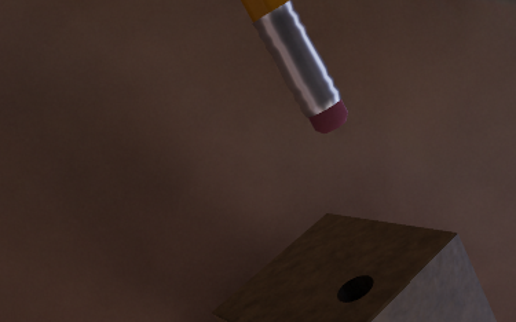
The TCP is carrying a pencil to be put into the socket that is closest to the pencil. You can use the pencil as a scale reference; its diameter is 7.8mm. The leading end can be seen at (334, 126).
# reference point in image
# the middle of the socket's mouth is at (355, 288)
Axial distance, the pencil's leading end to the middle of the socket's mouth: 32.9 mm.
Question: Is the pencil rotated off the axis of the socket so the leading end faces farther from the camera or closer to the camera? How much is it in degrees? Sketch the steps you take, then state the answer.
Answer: If it were straight, the pencil would be seen about 74° from end-on
It's seen about 80° from end-on
Its back end leans 80 - 74 = 6° farther from the camera, so its leading end points closer to the camera
Final answer: closer, 6 degrees
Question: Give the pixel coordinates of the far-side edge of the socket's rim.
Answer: (351, 279)
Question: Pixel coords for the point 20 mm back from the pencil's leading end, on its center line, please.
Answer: (278, 23)
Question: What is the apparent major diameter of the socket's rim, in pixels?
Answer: 40 px
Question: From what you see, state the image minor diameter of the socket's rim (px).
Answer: 21 px
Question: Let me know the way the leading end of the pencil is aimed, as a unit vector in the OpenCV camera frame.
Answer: [0.48, 0.81, 0.34]
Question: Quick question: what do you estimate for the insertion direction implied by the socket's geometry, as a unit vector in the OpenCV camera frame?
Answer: [0.44, 0.78, 0.44]
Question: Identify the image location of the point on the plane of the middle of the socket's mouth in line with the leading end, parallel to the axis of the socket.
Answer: (405, 266)
